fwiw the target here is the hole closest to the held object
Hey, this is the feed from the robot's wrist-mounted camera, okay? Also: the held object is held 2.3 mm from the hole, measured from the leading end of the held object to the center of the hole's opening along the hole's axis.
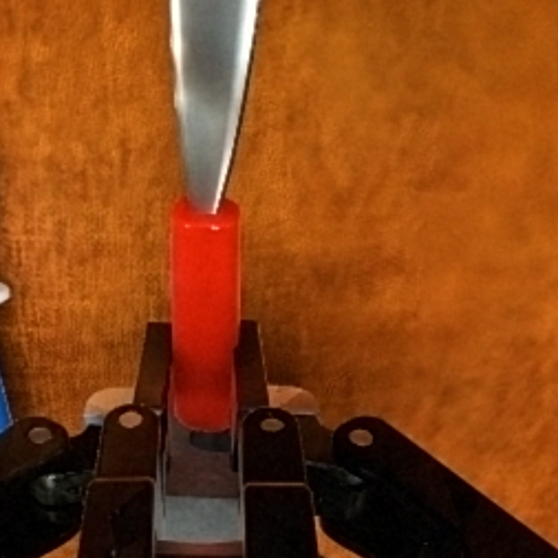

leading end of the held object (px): (205, 423)
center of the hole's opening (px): (221, 439)
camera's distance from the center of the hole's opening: 19.1 cm
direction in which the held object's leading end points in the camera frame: [-0.04, 0.72, 0.69]
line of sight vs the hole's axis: 50°
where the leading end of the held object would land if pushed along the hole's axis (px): (205, 430)

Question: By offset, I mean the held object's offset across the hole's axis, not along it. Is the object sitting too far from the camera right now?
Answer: Yes

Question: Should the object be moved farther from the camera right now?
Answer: No

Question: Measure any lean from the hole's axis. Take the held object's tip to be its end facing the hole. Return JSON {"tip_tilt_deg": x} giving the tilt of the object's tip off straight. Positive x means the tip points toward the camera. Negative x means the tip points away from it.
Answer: {"tip_tilt_deg": -19}

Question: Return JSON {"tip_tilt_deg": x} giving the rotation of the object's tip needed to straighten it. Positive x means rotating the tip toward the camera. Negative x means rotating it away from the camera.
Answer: {"tip_tilt_deg": 19}

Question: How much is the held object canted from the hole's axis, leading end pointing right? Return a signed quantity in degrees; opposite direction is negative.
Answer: -1
